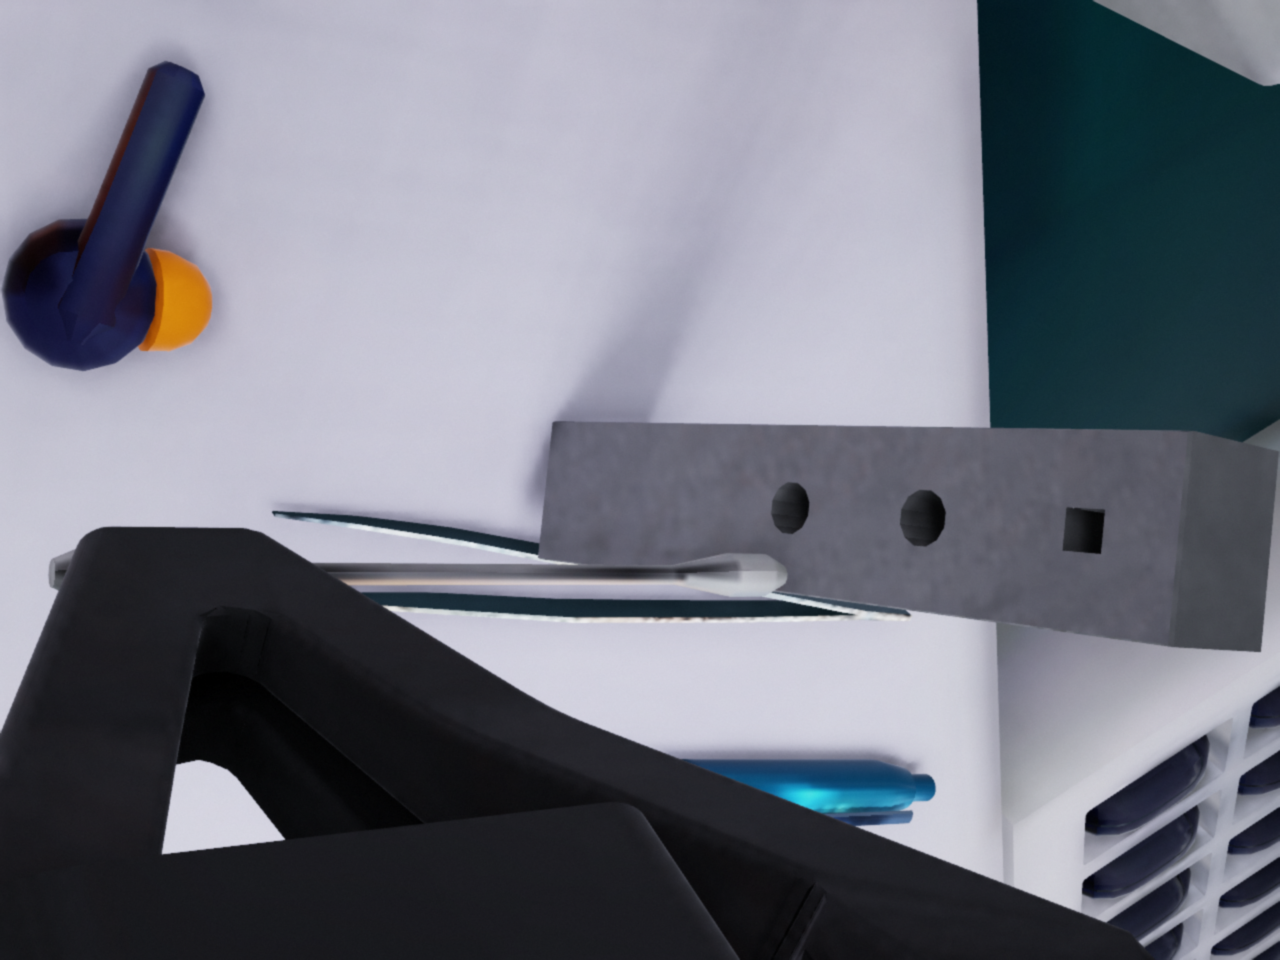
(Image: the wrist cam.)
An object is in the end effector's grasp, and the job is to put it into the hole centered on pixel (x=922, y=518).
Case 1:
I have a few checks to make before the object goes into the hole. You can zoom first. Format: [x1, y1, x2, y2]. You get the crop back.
[520, 320, 1120, 920]
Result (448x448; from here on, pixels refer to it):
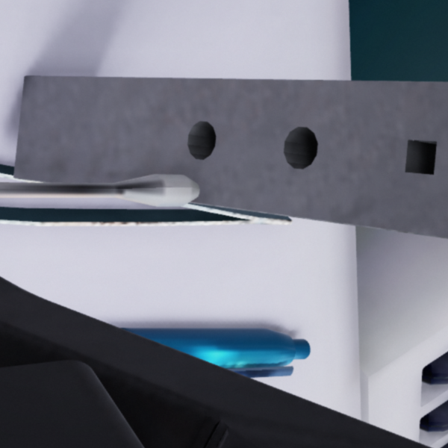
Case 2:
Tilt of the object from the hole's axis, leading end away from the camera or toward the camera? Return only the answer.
Toward
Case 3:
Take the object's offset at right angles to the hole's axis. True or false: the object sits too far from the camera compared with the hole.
True
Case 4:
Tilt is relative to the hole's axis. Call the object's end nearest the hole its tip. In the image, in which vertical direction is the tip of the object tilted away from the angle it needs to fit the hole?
Up
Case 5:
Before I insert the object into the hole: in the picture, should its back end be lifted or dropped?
Lifted
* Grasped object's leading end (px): x=194, y=190
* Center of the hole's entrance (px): x=300, y=147
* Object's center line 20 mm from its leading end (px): x=76, y=190
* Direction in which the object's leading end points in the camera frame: [0.82, 0.04, 0.57]
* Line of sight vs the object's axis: 50°
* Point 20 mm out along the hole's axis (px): x=205, y=134
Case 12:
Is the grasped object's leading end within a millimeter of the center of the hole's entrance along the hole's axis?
No
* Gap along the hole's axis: 15 mm
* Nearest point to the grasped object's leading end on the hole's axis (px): x=230, y=138
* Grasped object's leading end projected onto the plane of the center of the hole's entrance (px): x=265, y=196
